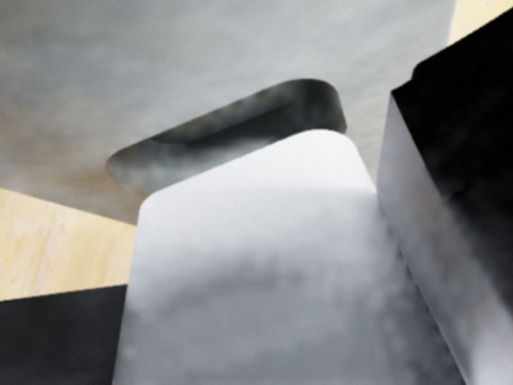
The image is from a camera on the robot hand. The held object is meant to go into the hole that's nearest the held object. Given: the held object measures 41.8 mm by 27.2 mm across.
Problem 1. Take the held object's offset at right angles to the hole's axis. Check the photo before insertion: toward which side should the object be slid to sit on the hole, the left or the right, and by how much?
The left, 2.3 mm
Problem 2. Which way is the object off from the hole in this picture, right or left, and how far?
Right, 2.3 mm
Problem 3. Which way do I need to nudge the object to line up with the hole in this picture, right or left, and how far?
Left, 2.3 mm
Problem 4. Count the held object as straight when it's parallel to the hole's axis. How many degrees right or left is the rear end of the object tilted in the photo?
5° left.
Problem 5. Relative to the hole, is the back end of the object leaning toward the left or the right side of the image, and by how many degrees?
Toward the left side, 5 degrees
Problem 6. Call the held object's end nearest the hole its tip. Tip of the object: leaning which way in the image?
Right
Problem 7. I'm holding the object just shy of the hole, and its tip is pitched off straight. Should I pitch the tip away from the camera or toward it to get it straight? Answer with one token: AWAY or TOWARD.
TOWARD
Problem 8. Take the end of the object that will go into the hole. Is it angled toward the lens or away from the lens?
Away from the lens
